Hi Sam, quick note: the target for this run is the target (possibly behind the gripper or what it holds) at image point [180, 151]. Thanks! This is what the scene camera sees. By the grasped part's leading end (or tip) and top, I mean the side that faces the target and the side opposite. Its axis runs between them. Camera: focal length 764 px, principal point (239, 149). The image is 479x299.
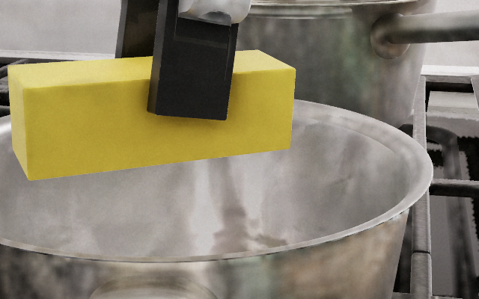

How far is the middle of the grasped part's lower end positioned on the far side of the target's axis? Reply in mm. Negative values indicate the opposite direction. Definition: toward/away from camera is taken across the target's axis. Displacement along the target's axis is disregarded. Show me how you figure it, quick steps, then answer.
Leading end at (154, 149), target at (180, 151)
Gap along the axis ≈ 2.7 mm
Pushed straight in, it lands at (155, 158)
Its miss has a component of 5.5 px towards the camera
Scale that way ≈ 1.0 px/mm
Offset = 5.5 / 1.0 = 5.5 mm
=> -5.5
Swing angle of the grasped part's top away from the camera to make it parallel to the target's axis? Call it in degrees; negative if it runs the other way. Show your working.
If it were straight, the grasped part would be seen about 72° from end-on
It's seen about 69° from end-on
Its top leans 72 - 69 = 3° towards the camera, so its leading end points away from the camera
=> +3
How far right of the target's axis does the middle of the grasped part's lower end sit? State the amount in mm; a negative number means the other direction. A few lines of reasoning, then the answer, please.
Leading end at (154, 149), target at (180, 151)
Gap along the axis ≈ 2.7 mm
Pushed straight in, it lands at (155, 158)
Its miss has a component of 25.6 px left
Scale that way ≈ 3.24 px/mm
Offset = 25.6 / 3.24 = 7.9 mm
=> -7.9
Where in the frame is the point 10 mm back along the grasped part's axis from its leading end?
(155, 118)
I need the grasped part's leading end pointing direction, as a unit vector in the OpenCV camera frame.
[-0.04, 0.94, 0.35]
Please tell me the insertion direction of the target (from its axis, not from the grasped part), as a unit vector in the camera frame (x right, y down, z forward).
[0.00, 0.95, 0.31]
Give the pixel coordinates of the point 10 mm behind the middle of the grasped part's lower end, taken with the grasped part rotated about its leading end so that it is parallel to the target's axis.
(153, 118)
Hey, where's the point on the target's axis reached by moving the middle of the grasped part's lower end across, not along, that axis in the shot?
(180, 143)
